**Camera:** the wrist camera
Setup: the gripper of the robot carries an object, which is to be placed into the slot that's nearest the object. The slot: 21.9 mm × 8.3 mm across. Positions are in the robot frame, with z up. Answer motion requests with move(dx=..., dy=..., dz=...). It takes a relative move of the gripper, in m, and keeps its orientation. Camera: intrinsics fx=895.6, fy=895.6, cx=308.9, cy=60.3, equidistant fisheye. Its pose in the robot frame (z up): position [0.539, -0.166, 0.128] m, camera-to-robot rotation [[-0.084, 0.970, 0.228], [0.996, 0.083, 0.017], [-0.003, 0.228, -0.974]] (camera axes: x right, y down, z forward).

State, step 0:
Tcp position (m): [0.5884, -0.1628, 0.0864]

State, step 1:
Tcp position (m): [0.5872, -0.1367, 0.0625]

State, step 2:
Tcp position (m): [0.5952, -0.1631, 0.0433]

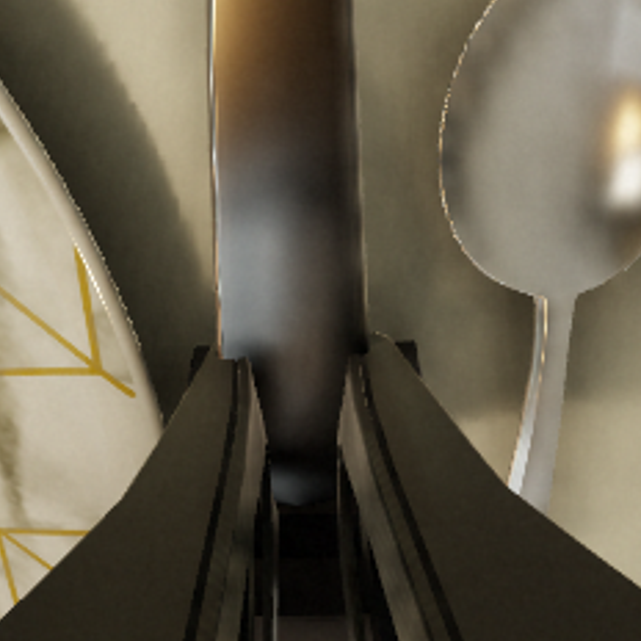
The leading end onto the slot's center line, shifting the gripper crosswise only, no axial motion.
move(dx=-0.0002, dy=0.0018, dz=0.0038)
